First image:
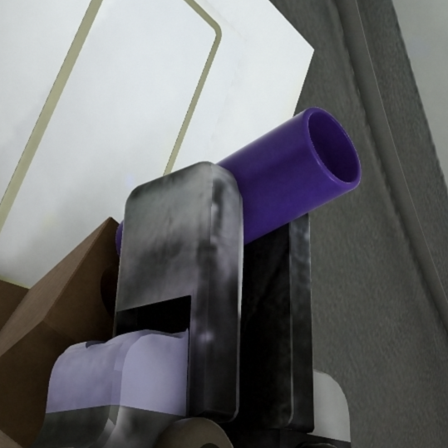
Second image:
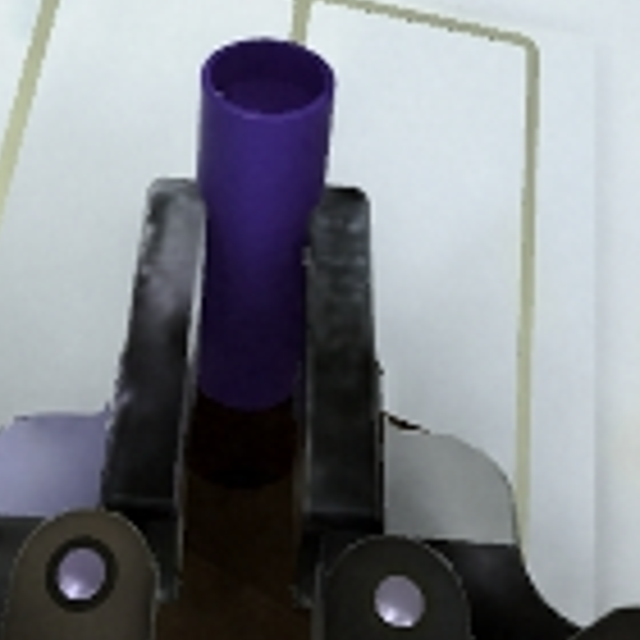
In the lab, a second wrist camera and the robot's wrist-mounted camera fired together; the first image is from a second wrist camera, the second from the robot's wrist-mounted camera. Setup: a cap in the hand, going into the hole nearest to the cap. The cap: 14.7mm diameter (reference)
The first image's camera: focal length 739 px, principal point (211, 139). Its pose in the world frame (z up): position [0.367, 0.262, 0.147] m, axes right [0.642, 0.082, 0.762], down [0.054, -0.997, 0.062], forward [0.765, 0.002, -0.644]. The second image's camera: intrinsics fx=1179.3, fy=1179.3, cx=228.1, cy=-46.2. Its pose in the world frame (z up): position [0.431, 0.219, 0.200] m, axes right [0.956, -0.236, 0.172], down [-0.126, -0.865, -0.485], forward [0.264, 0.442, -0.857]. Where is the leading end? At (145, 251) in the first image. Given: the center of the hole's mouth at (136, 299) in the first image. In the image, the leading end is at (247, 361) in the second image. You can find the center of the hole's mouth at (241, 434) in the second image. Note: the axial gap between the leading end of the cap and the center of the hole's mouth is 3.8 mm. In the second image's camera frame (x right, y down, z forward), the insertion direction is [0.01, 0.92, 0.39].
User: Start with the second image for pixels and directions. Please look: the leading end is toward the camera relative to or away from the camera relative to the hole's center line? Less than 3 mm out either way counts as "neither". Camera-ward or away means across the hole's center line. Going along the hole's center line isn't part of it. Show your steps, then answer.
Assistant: The second image: leading end at (247, 361), hole at (241, 434)
The first image: leading end at (145, 251), hole at (136, 299)
Let g be the gap along the axis, d the offset away from the second image's camera, and s the offset to the right in the second image
s ≈ 0.7 mm
In the second image it looks 8.5 mm out along the axis: 0.71 g + 0.71 d = 8.5
In the first image it looks -6.0 mm across the axis (down is positive): -0.79 d + 0.62 s = -6.0
Solving: g = 3.8 mm, d = 8.1 mm
So: away

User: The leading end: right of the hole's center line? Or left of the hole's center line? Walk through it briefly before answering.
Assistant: Leading end at (247, 361), hole at (241, 434)
Gap along the axis ≈ 3.8 mm
Pushed straight in, it lands at (247, 385)
Its miss has a component of 5.6 px right
Scale that way ≈ 8.17 px/mm
Offset = 5.6 / 8.17 = 0.7 mm
So: right

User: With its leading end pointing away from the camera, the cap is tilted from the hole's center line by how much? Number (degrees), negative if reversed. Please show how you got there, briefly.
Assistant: Leading end at (247, 361)
30 mm back along its center line: (260, 177)
If it were straight, that would be at (245, 154)
The difference has a component of 20.0 px toward the camera
At about 4.91 px/mm, that's 20.0 / 4.91 = 4.1 mm
Its tail end leans asin(4.1 / 30) = 8° that way, so its leading end points away from the camera
So: 8

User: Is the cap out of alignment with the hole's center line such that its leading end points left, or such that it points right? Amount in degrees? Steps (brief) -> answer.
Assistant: Leading end at (247, 361)
30 mm back along its center line: (260, 177)
If it were straight, that would be at (245, 154)
The difference has a component of 14.9 px right
At about 8.86 px/mm, that's 14.9 / 8.86 = 1.7 mm
Its tail end leans asin(1.7 / 30) = 3° that way, so its leading end points left
So: 3° left
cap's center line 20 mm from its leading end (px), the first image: (222, 208)
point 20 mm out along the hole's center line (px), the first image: (207, 243)
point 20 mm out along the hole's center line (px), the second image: (240, 299)
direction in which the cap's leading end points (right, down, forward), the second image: [-0.04, 0.86, 0.51]
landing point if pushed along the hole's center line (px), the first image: (133, 261)
